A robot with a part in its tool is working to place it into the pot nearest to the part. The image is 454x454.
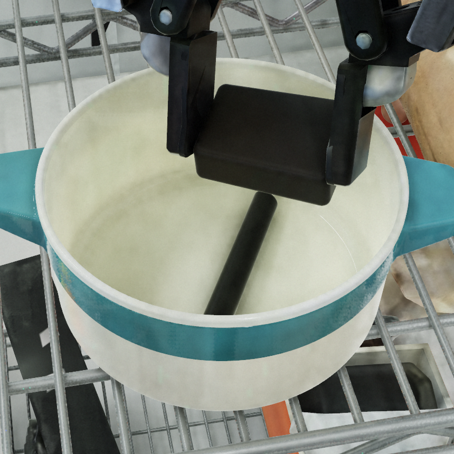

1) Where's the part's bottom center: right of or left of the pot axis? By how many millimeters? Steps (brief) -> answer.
Bottom at [274, 157], pot at [222, 173]
Gap along the axis ≈ 4.5 mm
Pushed straight in, it lands at [273, 167]
Its miss has a component of 50.9 px right
Scale that way ≈ 2.99 px/mm
Offset = 50.9 / 2.99 = 17.0 mm
Answer: right, 17.0 mm
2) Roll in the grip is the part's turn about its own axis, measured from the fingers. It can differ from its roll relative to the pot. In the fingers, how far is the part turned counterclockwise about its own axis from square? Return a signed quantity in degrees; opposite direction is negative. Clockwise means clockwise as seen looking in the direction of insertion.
1
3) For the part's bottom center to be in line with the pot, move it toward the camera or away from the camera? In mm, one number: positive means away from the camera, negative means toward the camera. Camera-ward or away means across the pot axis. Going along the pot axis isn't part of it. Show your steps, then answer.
Bottom at [274, 157], pot at [222, 173]
Gap along the axis ≈ 4.5 mm
Pushed straight in, it lands at [273, 167]
Its miss has a component of 8.4 px away from the camera
Scale that way ≈ 2.07 px/mm
Offset = 8.4 / 2.07 = 4.1 mm
Answer: -4.1
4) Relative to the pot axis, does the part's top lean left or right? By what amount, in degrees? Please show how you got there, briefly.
Bottom at [274, 157]
10 mm back along its center line: [273, 135]
If it were straight, that would be at [276, 134]
The difference has a component of 2.7 px left
At about 3.09 px/mm, that's 2.7 / 3.09 = 0.9 mm
Its top leans asin(0.9 / 10) = 5° that way, so its bottom points right
Answer: left, 5°
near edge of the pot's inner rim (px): [211, 314]
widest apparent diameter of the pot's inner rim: 358 px
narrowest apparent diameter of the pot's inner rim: 250 px
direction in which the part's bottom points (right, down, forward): [0.10, 0.63, 0.77]
